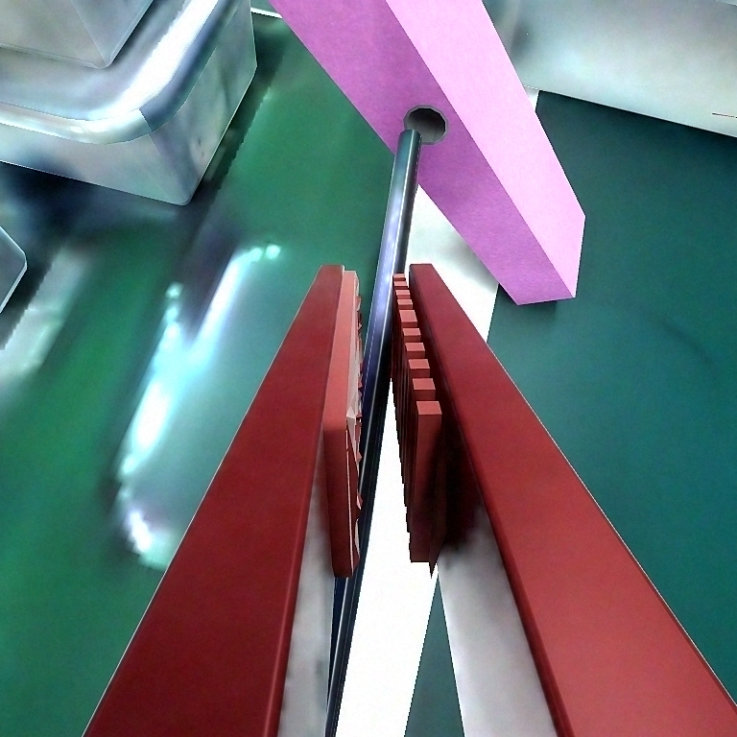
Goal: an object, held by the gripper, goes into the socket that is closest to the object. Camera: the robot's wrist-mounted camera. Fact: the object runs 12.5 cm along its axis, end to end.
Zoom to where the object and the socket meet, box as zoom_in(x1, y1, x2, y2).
zoom_in(330, 90, 490, 250)
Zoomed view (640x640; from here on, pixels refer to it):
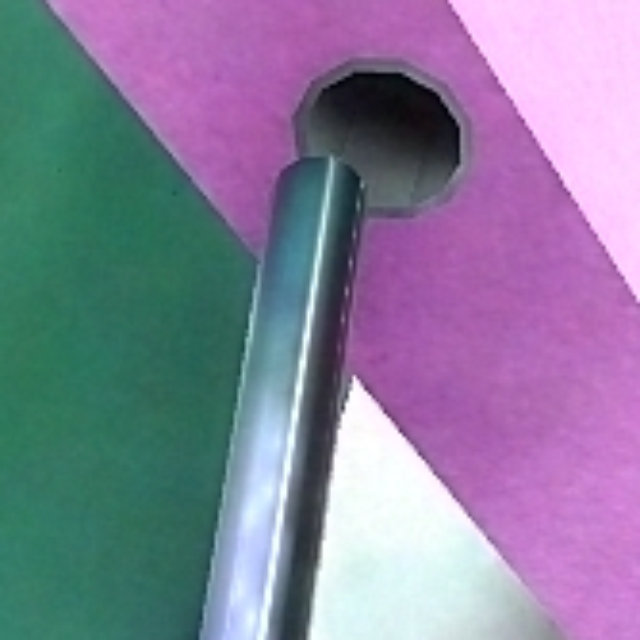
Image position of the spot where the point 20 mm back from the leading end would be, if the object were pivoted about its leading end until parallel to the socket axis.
(238, 456)
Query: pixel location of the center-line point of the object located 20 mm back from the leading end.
(281, 461)
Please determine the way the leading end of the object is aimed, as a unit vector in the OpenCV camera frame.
[0.14, -0.93, 0.33]
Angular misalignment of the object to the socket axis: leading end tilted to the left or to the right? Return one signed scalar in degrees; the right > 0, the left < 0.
-7
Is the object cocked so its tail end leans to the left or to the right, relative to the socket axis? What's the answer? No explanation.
Right
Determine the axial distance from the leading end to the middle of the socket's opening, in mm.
2
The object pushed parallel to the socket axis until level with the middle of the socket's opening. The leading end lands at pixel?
(330, 154)
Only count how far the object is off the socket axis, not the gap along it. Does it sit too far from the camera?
Yes.
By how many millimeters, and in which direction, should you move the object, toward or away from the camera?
2 mm toward the camera
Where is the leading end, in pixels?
(321, 181)
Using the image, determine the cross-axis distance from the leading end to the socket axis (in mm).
3
